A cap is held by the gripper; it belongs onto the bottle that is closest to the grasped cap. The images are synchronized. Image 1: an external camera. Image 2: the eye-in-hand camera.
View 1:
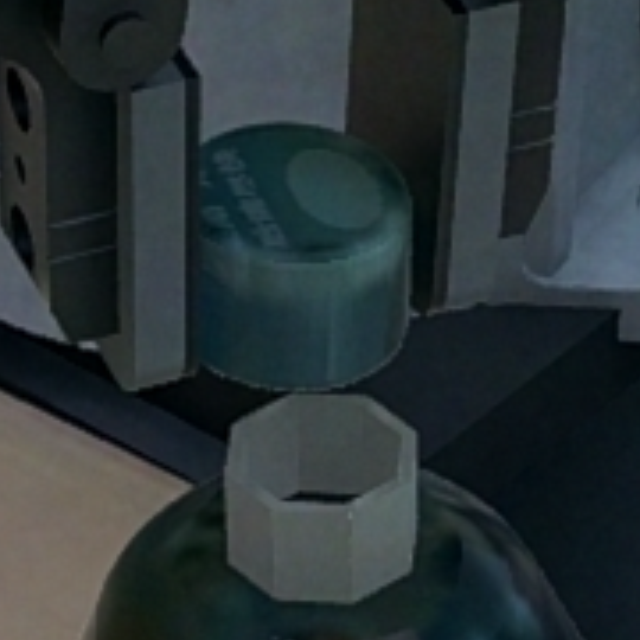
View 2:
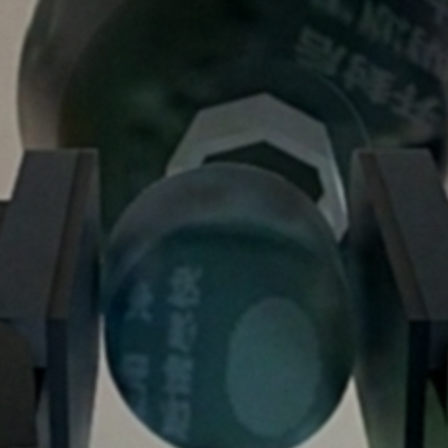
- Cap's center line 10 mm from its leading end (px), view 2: [228, 325]
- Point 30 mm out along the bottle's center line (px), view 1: [313, 208]
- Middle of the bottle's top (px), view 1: [320, 452]
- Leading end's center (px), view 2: [223, 280]
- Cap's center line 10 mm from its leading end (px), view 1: [290, 235]
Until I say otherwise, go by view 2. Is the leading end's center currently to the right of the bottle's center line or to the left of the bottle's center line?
Left
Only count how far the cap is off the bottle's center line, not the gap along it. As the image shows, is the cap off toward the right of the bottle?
No
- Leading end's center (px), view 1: [287, 319]
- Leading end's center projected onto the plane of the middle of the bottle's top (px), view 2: [226, 214]
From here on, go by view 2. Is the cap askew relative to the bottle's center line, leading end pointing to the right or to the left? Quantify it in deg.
3 degrees left
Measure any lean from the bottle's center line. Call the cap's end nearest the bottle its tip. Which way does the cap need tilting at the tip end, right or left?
Right
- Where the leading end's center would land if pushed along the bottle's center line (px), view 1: [292, 460]
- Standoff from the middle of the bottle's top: 17.7 mm
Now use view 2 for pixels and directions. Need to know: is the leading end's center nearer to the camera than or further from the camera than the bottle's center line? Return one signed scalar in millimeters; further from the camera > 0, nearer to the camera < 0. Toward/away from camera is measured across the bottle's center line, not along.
0.0
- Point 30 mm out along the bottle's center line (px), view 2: [256, 335]
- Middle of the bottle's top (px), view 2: [254, 214]
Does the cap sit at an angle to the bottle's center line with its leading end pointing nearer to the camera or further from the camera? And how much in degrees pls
0 degrees
